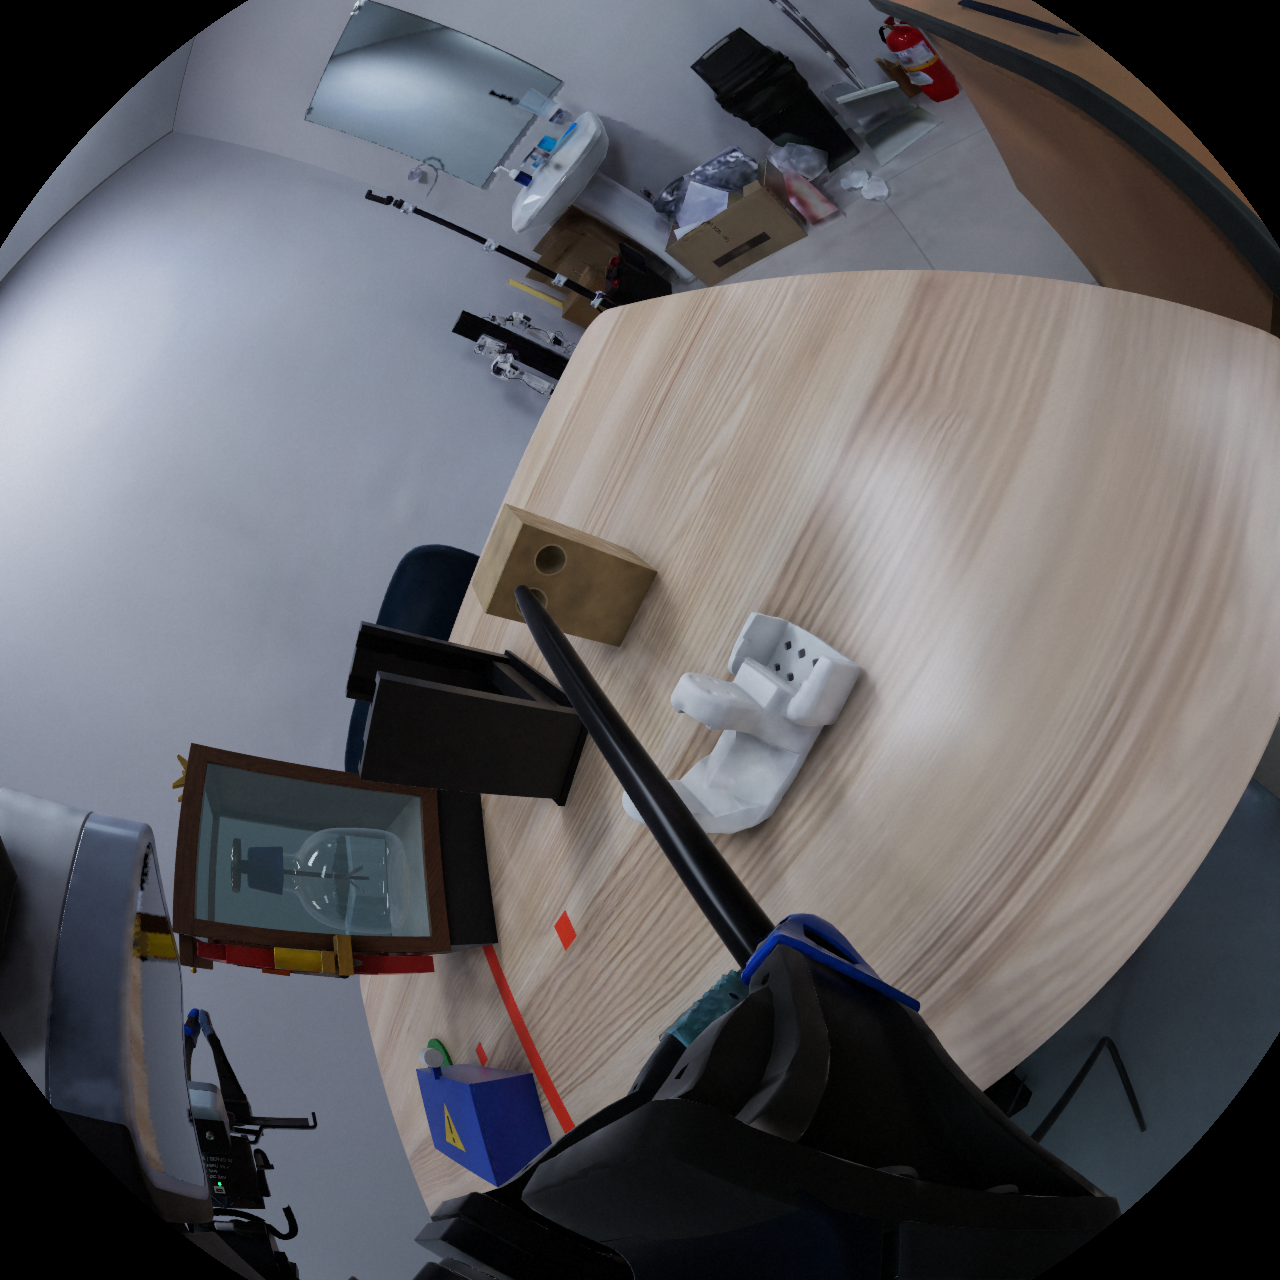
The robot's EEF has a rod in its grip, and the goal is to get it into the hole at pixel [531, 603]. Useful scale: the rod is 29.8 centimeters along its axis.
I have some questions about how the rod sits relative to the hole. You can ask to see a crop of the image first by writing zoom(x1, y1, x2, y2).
zoom(430, 500, 570, 640)
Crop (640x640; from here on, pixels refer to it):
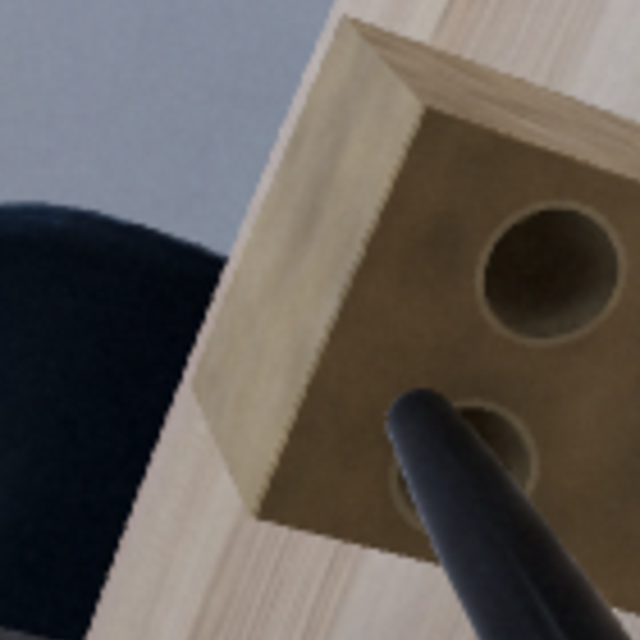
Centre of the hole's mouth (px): (465, 470)
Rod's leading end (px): (416, 413)
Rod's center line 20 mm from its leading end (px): (466, 494)
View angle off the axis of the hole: 31°
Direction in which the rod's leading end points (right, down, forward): [-0.43, -0.48, 0.76]
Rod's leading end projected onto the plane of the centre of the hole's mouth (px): (379, 355)
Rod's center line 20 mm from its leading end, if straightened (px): (469, 495)
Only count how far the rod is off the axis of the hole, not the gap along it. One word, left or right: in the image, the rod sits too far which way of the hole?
left
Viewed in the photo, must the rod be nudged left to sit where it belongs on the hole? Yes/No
No
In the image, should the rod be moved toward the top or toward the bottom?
Bottom
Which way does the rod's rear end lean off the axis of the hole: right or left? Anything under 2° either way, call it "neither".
neither
